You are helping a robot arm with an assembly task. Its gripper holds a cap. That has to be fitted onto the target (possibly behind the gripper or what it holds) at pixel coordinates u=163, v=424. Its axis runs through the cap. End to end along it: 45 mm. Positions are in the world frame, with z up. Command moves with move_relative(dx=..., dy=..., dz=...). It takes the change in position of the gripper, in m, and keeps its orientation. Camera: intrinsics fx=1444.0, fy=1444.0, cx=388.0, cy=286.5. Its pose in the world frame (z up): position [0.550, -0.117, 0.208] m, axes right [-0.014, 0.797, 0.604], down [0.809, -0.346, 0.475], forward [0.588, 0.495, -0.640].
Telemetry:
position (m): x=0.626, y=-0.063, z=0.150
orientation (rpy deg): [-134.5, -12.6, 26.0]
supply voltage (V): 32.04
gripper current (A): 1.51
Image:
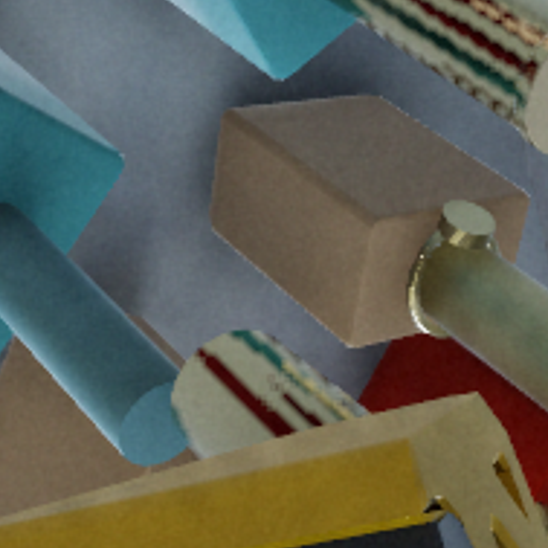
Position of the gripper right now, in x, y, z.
x=0.626, y=-0.063, z=0.150

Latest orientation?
[-134.5, -12.6, 26.0]

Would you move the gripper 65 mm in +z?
move_relative(dx=0.000, dy=0.000, dz=0.065)
